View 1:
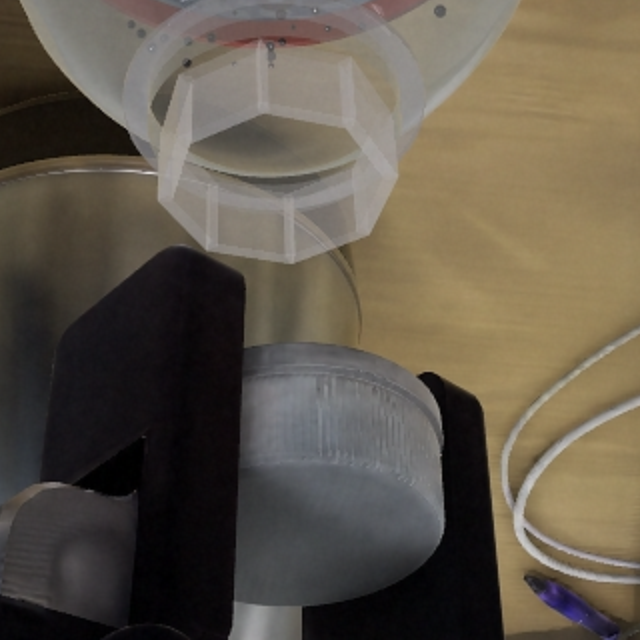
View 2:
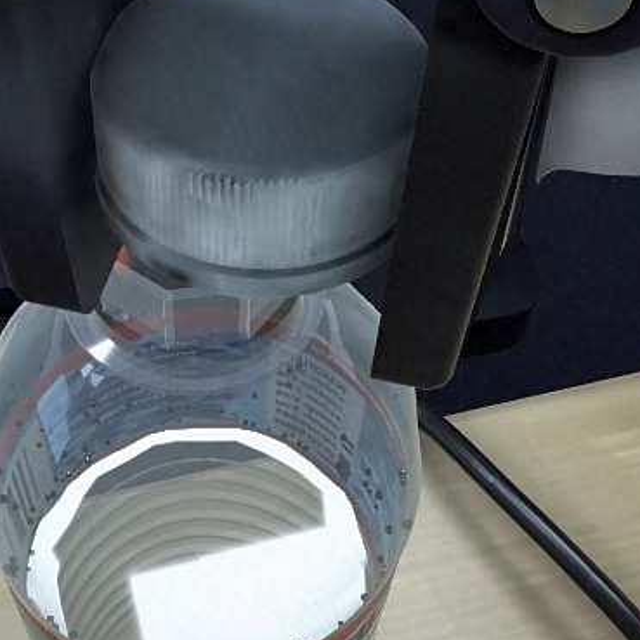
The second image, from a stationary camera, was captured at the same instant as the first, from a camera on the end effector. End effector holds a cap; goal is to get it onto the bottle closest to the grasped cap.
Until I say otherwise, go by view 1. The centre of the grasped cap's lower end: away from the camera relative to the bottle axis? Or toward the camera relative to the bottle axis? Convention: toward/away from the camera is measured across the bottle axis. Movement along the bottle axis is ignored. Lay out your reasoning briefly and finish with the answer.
View 1: leading end at (292, 430), bottle at (277, 188)
View 2: leading end at (261, 175), bottle at (193, 219)
Let g be the gap along the axis, d the offset away from view 1's camera, and s the offset to the right in view 1
s ≈ 0.5 mm
In view 1 it looks 23.3 mm out along the axis: 0.74 g + 0.67 d = 23.3
In view 2 it looks 3.7 mm out along the axis: 0.69 g - 0.67 d + 0.29 s = 3.7
Solving: g = 18.8 mm, d = 14.0 mm
Answer: Away
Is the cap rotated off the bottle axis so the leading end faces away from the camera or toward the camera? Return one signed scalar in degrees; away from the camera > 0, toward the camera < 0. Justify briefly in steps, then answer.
If it were straight, the cap would be seen about 58° from end-on
It's seen about 57° from end-on
Its rear end leans 58 - 57 = 1° toward the camera, so its leading end points away from the camera
Answer: 1
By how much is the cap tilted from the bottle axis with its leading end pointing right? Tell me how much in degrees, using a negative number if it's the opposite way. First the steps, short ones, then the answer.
Leading end at (292, 430)
10 mm back along its center line: (295, 521)
If it were straight, that would be at (295, 522)
The difference has a component of 0.2 px left
At about 10.88 px/mm, that's 0.2 / 10.88 = 0.0 mm
Its rear end leans asin(0.0 / 10) = 0° that way
Answer: 0
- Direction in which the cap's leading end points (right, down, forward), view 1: [-0.05, -0.77, 0.63]
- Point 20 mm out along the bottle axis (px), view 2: (188, 69)
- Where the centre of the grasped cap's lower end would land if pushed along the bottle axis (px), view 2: (255, 308)
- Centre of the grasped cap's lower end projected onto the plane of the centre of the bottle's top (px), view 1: (286, 278)
